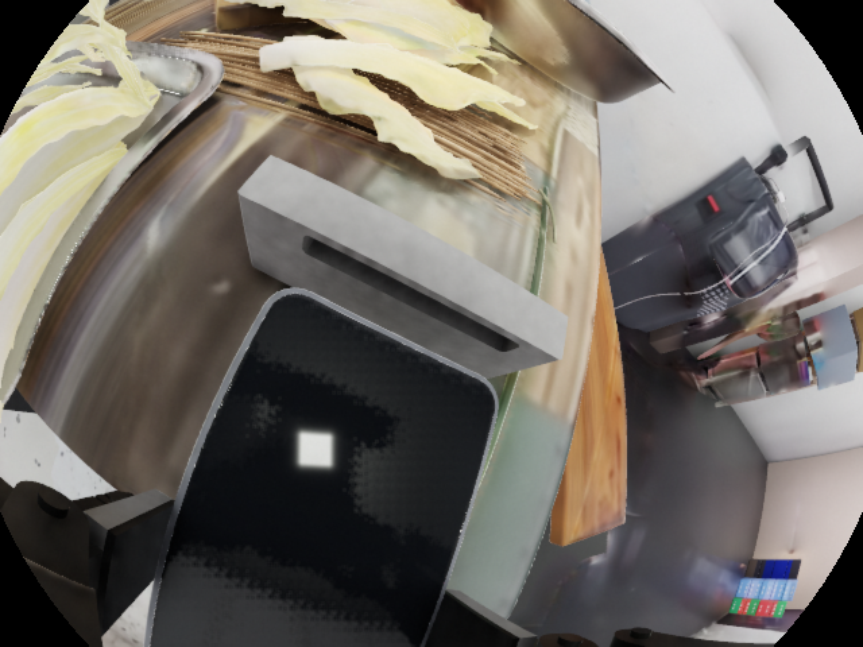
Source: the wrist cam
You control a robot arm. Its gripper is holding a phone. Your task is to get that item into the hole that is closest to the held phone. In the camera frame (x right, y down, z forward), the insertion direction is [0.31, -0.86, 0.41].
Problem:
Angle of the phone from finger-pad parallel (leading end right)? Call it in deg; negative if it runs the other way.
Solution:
0.3
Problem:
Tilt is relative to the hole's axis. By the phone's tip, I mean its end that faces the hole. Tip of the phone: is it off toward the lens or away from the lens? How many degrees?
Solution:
Away from the lens, 4.1°
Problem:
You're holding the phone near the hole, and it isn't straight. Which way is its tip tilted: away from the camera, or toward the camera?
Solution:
away
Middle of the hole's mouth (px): [414, 298]
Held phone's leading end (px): [396, 338]
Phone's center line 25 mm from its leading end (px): [363, 424]
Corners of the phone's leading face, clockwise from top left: [296, 280], [496, 380], [480, 385], [295, 294]
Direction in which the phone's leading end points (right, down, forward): [0.29, -0.83, 0.47]
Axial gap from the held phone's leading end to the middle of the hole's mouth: 13.2 mm
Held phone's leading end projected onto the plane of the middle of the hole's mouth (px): [413, 298]
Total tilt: 4.1 degrees
